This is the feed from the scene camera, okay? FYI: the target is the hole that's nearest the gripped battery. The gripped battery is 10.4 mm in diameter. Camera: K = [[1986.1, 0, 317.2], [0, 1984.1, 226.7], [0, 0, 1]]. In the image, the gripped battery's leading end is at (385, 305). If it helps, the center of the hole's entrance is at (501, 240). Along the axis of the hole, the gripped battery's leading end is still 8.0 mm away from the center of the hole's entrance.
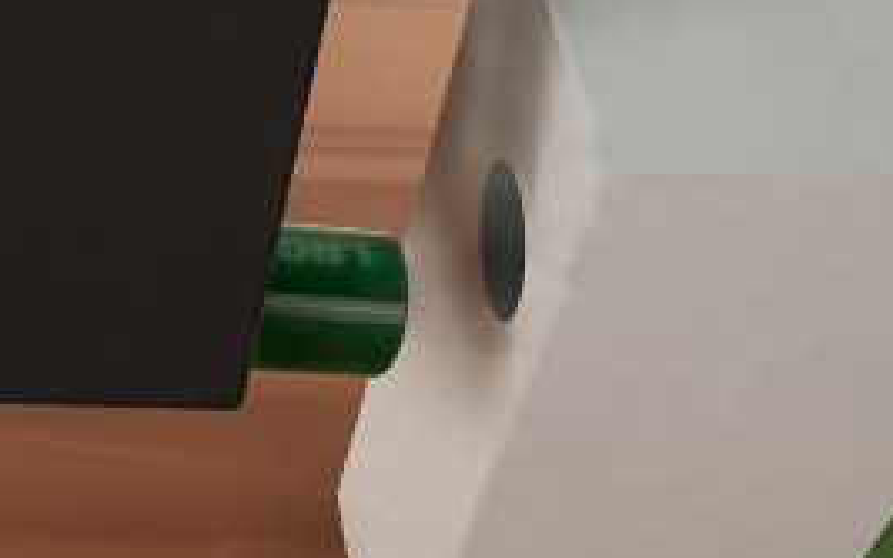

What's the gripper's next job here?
Tilt the gripped battery's rear end 6° down in the image and 8° away from the camera, pivoting on its leading end. Move the gripped battery 4.3 mm up in the image and 2.6 mm toward the camera. Then slide it straight in.
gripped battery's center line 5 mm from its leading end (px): (318, 300)
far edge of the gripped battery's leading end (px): (359, 303)
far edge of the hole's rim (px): (479, 242)
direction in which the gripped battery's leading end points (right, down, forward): [0.94, 0.08, 0.32]
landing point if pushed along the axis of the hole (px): (493, 301)
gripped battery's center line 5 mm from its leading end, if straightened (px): (316, 307)
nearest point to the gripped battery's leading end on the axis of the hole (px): (391, 244)
